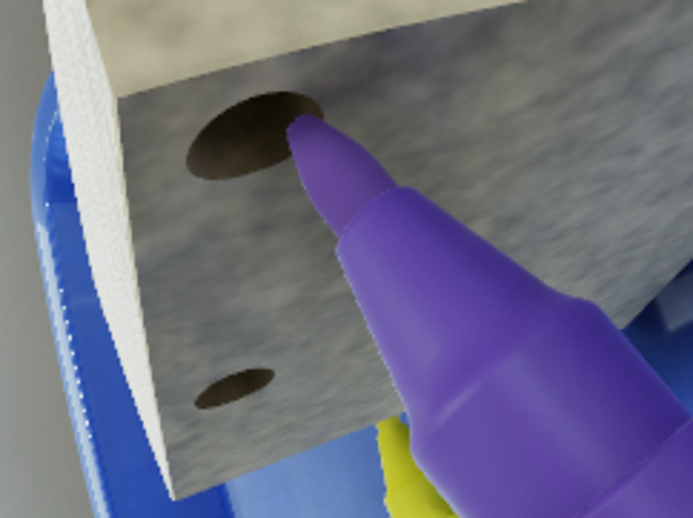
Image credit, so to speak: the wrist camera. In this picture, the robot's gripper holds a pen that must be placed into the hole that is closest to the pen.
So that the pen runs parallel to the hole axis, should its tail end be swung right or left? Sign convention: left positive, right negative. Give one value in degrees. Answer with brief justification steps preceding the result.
Leading end at [295, 118]
20 mm back along its center line: [512, 385]
If it were straight, that would be at [433, 432]
The difference has a component of 92.6 px right
At about 19.03 px/mm, that's 92.6 / 19.03 = 4.9 mm
Its tail end leans asin(4.9 / 20) = 14° that way, so its leading end points left
Answer: +14
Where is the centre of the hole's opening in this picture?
[255, 137]
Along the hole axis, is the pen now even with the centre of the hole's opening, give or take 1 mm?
yes
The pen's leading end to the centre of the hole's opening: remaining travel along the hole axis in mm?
0.2 mm
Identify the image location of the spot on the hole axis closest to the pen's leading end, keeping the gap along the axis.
[256, 140]
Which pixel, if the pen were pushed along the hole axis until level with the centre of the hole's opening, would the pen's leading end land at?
[294, 116]
